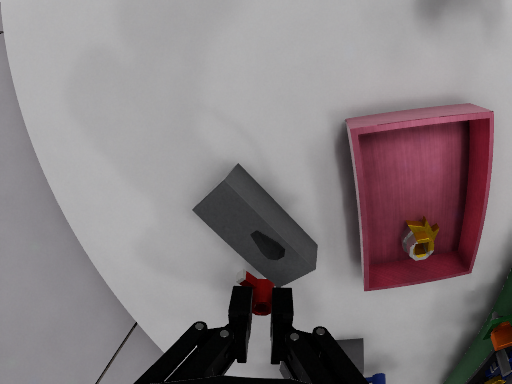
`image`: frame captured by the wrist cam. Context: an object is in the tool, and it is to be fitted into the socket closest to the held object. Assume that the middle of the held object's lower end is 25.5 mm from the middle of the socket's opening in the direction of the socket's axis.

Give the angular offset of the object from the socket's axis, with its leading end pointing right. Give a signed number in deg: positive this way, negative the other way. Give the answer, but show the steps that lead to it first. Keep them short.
Leading end at (255, 281)
10 mm back along its center line: (254, 297)
If it were straight, that would be at (250, 296)
The difference has a component of 3.8 px right
At about 2.12 px/mm, that's 3.8 / 2.12 = 1.8 mm
Its rear end leans asin(1.8 / 10) = 10° that way, so its leading end points left
Answer: -10

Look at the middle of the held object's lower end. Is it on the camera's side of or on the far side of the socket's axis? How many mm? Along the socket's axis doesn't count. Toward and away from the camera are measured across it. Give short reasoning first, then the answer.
Leading end at (255, 281), socket at (267, 245)
Gap along the axis ≈ 25.5 mm
Pushed straight in, it lands at (266, 249)
Its miss has a component of 4.3 px away from the camera
Scale that way ≈ 1.32 px/mm
Offset = 4.3 / 1.32 = 3.3 mm
Answer: Far side, 3.3 mm
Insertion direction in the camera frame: [0.24, -0.45, 0.86]
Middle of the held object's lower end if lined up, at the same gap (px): (256, 277)
